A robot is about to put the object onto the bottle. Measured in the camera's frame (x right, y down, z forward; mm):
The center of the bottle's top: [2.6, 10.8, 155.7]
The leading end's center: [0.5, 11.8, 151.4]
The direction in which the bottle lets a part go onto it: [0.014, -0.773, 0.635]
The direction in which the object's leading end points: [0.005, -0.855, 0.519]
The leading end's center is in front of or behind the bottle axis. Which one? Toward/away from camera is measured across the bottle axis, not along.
In front
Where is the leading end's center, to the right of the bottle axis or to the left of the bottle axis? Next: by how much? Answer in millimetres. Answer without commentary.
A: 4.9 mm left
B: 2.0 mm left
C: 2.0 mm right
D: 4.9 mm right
B
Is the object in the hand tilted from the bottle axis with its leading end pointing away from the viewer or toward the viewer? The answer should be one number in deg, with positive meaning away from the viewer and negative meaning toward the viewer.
-8.1
